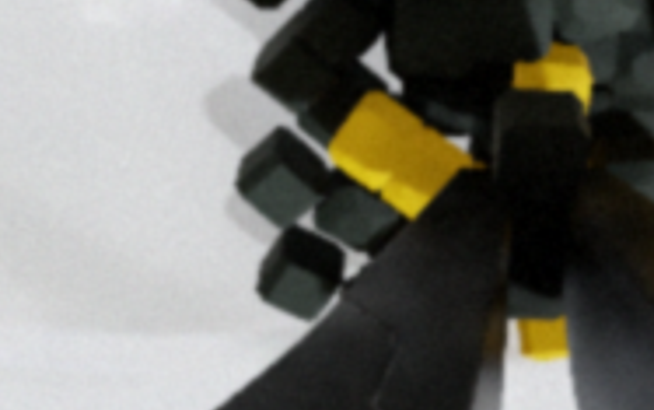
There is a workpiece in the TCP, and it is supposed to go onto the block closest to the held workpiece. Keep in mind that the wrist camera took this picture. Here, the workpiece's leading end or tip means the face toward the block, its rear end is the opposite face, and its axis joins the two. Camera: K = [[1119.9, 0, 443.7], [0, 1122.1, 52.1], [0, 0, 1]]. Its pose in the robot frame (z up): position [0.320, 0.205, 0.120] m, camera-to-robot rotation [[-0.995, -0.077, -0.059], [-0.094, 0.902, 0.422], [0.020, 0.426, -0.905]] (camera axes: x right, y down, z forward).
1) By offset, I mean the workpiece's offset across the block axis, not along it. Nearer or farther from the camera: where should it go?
nearer

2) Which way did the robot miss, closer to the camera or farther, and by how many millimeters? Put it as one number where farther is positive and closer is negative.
+2 mm

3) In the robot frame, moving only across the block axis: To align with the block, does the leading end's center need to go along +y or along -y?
-y

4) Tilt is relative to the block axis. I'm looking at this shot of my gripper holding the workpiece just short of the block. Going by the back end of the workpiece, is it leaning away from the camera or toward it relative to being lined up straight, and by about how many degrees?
Away from the camera, 4°

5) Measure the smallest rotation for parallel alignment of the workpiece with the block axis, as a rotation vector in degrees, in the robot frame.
[4, 0, 0]

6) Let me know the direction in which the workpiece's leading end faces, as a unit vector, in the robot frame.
[-0.01, -0.07, -1.00]

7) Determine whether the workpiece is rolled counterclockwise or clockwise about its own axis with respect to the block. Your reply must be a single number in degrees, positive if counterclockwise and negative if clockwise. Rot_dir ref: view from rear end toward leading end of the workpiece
+3

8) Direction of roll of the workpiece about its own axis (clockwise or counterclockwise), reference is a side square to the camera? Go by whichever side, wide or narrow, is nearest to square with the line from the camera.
Clockwise
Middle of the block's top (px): (549, 130)
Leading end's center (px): (530, 187)
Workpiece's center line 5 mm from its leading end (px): (534, 218)
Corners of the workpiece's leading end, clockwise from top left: (497, 87), (585, 90), (561, 278), (481, 275)
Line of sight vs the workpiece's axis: 36 deg
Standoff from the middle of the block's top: 7 mm
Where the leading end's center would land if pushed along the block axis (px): (525, 152)
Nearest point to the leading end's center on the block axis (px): (557, 164)
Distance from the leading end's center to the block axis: 4 mm
